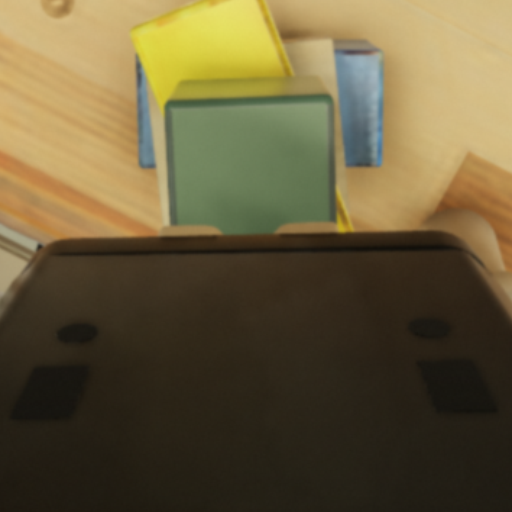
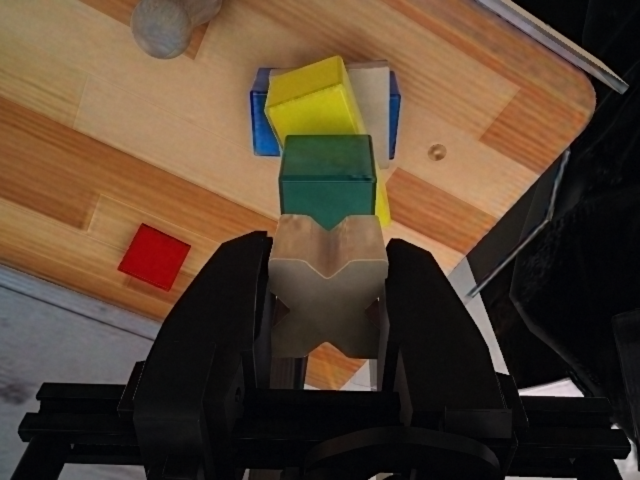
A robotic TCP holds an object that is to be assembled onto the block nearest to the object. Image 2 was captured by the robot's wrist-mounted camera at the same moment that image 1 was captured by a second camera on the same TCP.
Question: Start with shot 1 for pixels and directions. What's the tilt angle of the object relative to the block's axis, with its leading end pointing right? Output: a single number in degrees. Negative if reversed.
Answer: -0.5
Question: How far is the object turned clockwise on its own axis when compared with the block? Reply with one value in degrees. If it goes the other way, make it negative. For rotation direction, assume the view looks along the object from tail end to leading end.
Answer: +1.0
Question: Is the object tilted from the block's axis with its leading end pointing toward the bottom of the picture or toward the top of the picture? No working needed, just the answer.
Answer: Up
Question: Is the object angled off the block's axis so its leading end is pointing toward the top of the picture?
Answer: Yes
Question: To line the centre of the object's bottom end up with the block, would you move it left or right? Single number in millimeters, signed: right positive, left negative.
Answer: +0.1
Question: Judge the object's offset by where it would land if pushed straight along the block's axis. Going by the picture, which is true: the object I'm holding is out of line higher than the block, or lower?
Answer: lower
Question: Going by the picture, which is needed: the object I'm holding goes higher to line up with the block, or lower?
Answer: higher
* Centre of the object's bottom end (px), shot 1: (250, 299)
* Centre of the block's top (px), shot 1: (251, 180)
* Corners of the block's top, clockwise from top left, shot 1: (162, 101), (334, 94), (338, 257), (171, 264)
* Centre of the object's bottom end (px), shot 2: (328, 259)
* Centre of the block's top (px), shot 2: (327, 218)
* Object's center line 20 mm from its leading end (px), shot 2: (327, 299)
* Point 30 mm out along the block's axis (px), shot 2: (326, 282)
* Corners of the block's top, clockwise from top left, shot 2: (277, 178), (377, 178), (373, 254), (282, 254)
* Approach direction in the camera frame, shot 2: [0.02, -0.61, 0.79]
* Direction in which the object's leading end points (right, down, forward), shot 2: [0.02, -0.41, 0.91]
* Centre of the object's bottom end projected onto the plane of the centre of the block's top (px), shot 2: (328, 192)
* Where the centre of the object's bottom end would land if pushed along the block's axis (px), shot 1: (251, 234)
